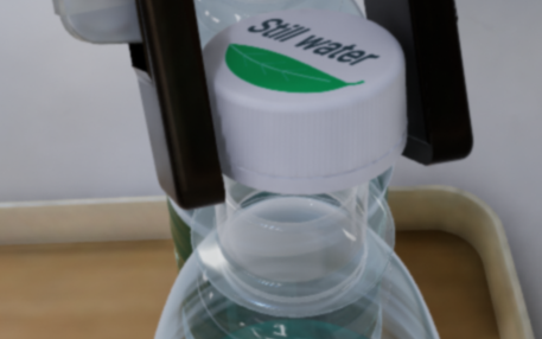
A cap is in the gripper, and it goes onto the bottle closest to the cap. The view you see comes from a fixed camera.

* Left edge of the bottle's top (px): [211, 169]
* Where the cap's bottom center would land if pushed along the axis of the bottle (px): [302, 153]
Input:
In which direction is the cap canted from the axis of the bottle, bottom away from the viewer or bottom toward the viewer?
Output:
Toward
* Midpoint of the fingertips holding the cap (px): [308, 176]
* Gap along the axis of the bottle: 4.5 mm
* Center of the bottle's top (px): [289, 168]
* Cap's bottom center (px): [302, 135]
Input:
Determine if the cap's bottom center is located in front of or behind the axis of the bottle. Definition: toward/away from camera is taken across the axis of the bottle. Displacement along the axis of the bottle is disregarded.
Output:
Behind
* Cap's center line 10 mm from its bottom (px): [300, 82]
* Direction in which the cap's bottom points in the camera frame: [0.11, 0.86, 0.50]
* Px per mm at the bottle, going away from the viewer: 4.7
